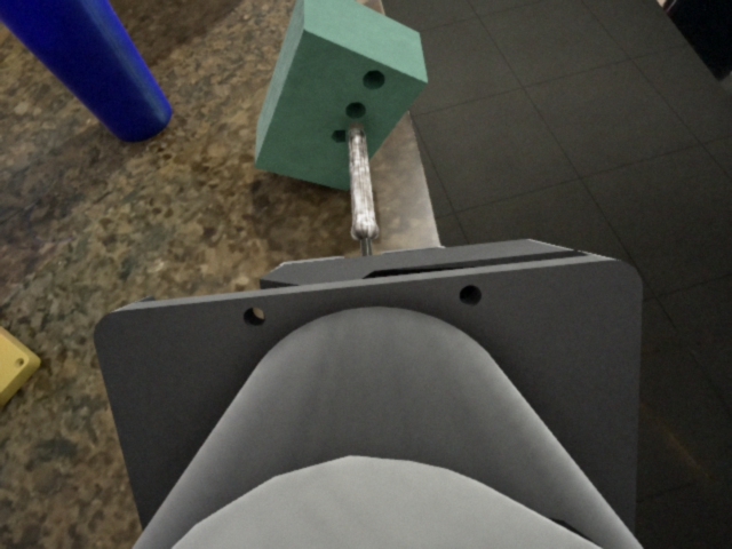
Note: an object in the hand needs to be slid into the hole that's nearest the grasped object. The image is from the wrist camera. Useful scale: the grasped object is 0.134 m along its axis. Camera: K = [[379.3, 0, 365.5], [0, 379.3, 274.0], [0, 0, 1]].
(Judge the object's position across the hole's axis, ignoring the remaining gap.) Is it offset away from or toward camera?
Away

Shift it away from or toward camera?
Toward

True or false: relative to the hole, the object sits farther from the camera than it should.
True
